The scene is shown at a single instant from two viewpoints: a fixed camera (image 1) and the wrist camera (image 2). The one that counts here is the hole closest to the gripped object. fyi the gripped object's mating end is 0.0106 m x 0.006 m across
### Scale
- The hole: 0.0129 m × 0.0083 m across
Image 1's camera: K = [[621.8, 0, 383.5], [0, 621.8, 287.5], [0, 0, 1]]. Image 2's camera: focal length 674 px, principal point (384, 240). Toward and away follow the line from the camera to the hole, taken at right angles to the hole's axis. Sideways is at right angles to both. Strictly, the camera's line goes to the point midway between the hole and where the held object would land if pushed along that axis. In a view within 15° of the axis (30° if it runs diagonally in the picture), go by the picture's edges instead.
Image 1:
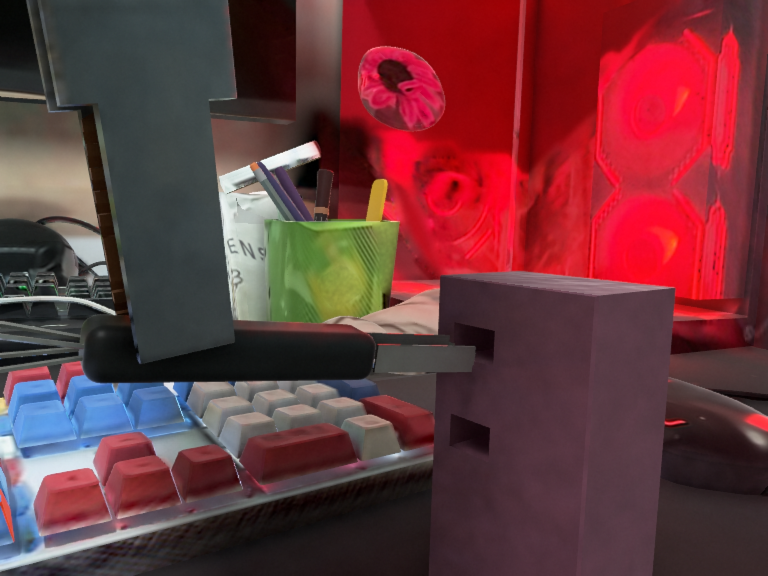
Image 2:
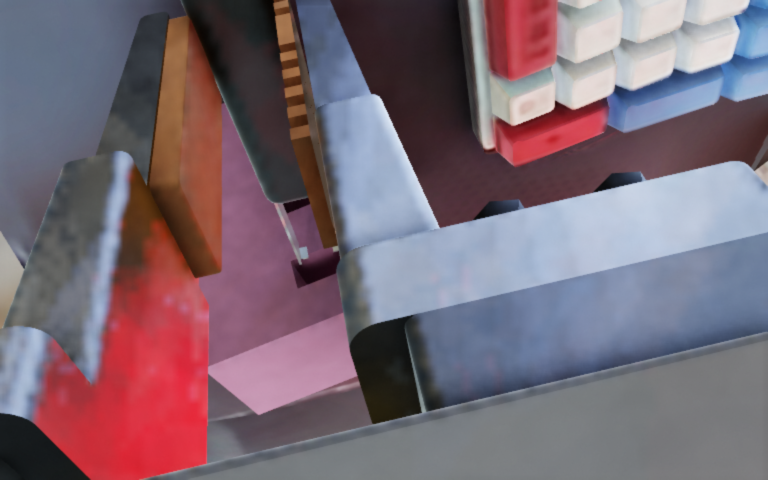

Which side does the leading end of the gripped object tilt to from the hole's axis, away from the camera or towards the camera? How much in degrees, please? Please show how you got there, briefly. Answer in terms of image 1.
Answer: If it were straight, the gripped object would be seen about 45° from end-on
It's seen about 51° from end-on
Its rear end leans 51 - 45 = 6° away from the camera, so its leading end points towards the camera
=> 6° towards
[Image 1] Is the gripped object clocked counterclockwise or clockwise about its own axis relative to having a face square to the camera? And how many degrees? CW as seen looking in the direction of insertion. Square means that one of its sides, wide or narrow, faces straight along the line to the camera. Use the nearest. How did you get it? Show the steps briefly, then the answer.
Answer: Across its leading end, its midline runs from (459, 365) to (463, 340)
Square to the camera, that would run from (461, 365) to (461, 340)
So it's rolled about 16° clockwise
=> 16° clockwise
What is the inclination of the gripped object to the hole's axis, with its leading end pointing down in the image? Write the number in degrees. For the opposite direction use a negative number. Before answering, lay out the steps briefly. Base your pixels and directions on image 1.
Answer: Leading end at (461, 353)
50 mm back along its center line: (259, 349)
If it were straight, that would be at (273, 383)
The difference has a component of 36.3 px up in the image
At about 5.26 px/mm, that's 36.3 / 5.26 = 6.9 mm
Its rear end leans asin(6.9 / 50) = 8° that way, so its leading end points down in the image
=> +8
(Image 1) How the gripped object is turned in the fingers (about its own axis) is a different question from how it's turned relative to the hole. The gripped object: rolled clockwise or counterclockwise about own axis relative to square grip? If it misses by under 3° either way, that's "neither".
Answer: neither
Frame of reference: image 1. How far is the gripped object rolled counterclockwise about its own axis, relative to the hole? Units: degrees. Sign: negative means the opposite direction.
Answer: -5
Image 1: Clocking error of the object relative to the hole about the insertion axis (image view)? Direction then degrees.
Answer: CW 5 deg
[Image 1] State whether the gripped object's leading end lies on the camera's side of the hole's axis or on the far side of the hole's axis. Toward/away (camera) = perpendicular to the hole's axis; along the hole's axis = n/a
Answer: far side
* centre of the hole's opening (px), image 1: (473, 343)
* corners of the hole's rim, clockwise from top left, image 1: (454, 322), (494, 330), (493, 366), (453, 355)
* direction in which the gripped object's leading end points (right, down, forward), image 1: [0.85, 0.07, 0.52]
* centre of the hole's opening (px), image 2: (319, 264)
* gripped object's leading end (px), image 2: (320, 249)
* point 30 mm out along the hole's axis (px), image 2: (270, 189)
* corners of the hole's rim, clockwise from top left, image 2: (290, 261), (340, 241), (348, 268), (297, 288)
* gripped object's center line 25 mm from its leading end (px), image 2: (299, 189)
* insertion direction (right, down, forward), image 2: [0.25, 0.54, 0.81]
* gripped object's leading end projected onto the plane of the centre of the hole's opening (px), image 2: (323, 254)
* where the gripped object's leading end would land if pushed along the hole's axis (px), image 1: (467, 351)
